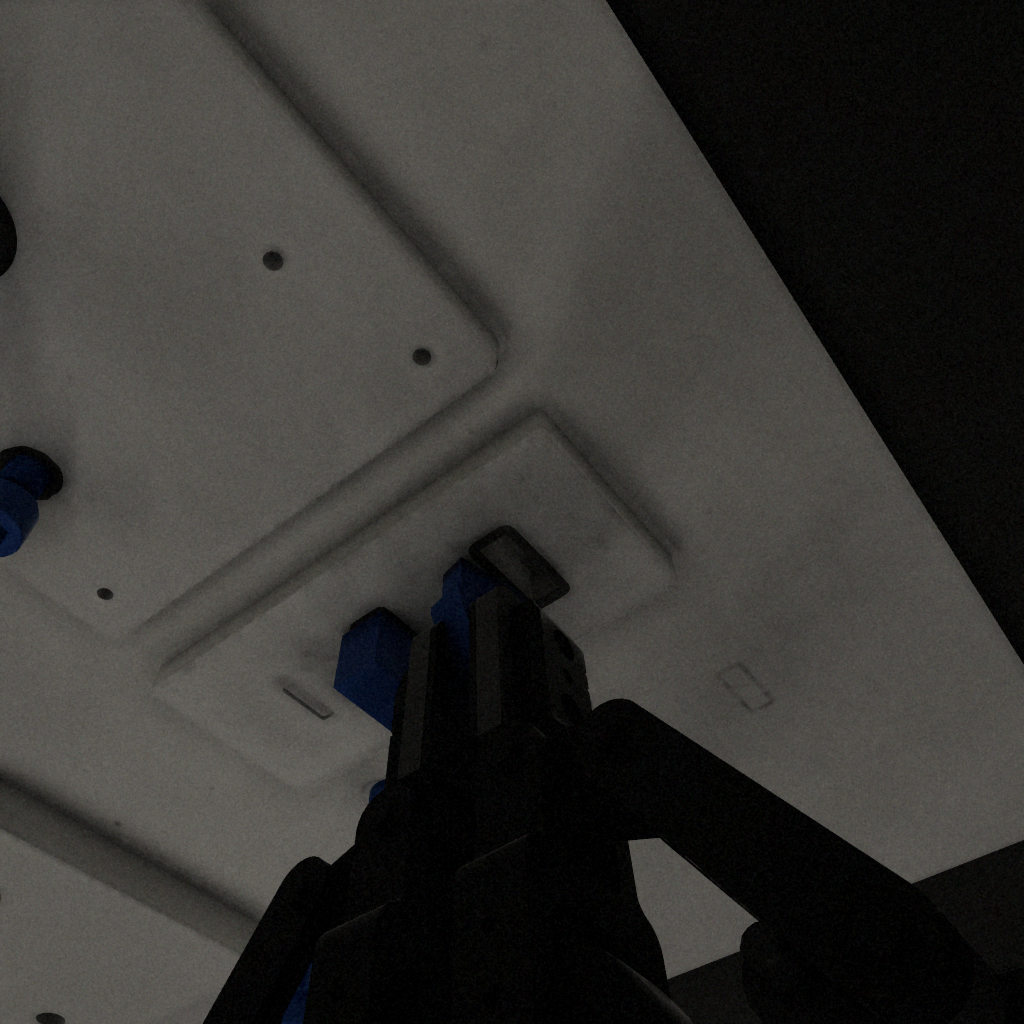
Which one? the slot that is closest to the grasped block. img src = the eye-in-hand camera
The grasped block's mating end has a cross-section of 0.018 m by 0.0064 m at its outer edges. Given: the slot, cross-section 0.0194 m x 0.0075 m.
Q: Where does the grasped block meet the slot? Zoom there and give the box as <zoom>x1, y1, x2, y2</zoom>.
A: <zoom>340, 460, 620, 740</zoom>
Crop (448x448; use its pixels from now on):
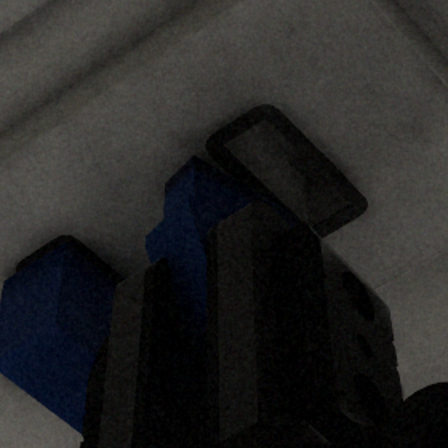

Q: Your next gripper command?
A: Roll the grasped block 13.5° clockwise, as seen from its back end. Move the grasped block 8 mm right and 4 mm toward the camera. Then guide it straight in.

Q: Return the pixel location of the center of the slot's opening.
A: (288, 176)

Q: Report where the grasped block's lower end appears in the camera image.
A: (232, 200)

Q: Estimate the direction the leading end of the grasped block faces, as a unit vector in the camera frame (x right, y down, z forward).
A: [-0.03, -0.59, 0.80]

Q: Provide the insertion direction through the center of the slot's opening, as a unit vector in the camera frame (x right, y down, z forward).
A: [-0.03, -0.59, 0.81]

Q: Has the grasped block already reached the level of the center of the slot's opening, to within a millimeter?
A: Yes

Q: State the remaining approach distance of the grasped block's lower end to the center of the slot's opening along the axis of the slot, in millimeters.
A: 0 mm

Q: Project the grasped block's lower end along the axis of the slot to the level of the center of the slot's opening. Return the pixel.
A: (232, 198)

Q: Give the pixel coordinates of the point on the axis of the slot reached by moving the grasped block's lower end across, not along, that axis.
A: (288, 177)
